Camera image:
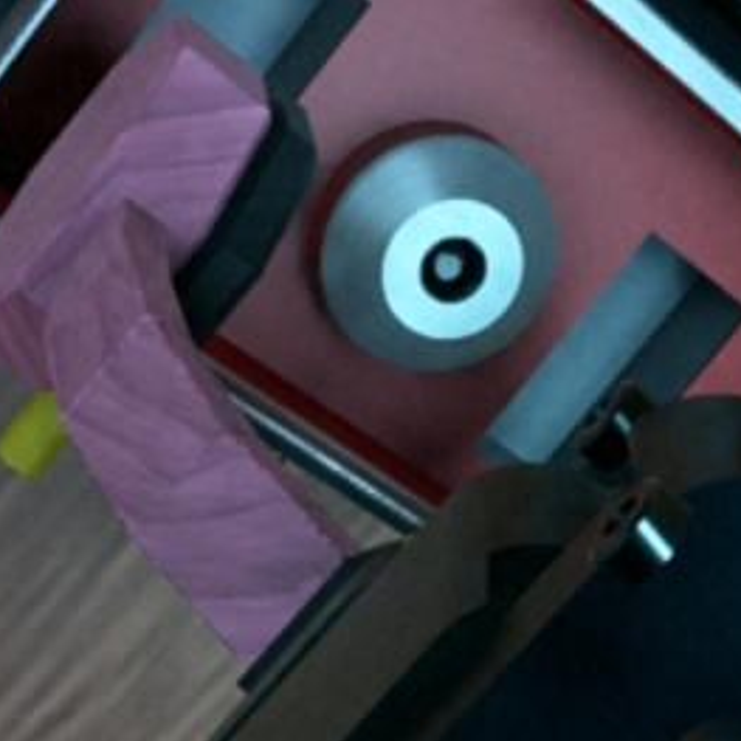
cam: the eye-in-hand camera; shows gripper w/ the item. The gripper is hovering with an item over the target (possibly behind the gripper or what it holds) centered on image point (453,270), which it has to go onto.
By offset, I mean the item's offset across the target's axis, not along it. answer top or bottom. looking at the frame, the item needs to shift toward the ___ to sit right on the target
top
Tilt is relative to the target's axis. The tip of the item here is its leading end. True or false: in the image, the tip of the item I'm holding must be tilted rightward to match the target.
False
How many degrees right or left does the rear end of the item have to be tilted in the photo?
8.1° right.
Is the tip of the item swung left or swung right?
It's swung right.
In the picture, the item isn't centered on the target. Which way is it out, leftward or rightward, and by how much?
Leftward, 16 mm
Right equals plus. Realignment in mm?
16 mm
